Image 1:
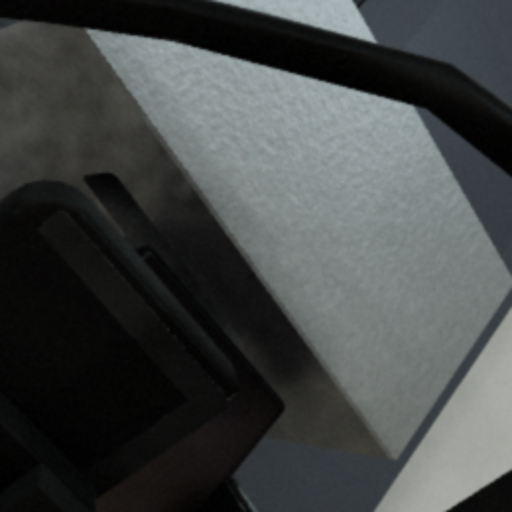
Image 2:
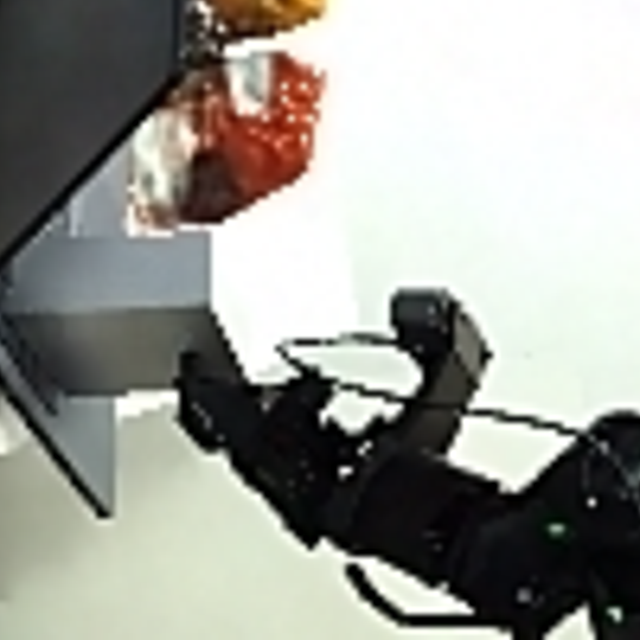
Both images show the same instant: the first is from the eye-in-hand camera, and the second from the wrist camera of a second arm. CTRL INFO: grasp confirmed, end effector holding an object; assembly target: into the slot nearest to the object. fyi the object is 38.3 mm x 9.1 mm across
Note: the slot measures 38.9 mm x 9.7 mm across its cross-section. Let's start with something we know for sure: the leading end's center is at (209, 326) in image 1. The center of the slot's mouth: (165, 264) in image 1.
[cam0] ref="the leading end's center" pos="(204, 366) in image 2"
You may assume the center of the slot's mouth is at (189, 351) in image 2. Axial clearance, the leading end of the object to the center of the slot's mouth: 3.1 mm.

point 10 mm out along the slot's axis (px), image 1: (129, 307)
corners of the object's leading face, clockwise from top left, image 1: (124, 243), (150, 240), (291, 407), (262, 403)
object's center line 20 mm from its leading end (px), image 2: (201, 401)
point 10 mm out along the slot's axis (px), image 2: (188, 369)
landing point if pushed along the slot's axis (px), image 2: (204, 361)
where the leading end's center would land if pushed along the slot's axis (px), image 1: (220, 313)
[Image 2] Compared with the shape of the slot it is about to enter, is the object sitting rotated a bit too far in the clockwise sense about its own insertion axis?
No
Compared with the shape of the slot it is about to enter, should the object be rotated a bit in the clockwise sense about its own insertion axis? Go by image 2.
Yes
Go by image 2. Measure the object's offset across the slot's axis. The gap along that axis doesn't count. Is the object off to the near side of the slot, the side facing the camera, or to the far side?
far
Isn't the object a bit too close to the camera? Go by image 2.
No
